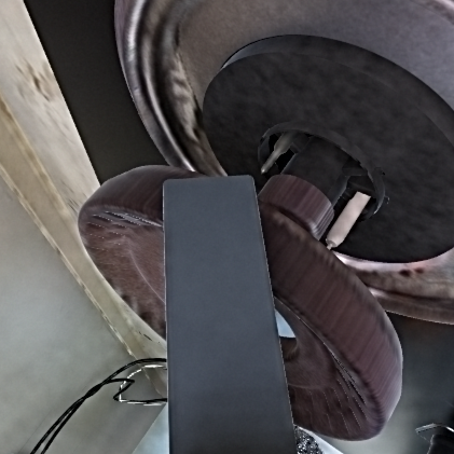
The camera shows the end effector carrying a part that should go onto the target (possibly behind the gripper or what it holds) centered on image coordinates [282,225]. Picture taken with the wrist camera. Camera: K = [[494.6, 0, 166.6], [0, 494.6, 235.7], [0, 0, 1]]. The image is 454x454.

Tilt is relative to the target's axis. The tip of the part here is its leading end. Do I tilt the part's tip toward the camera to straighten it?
Yes.
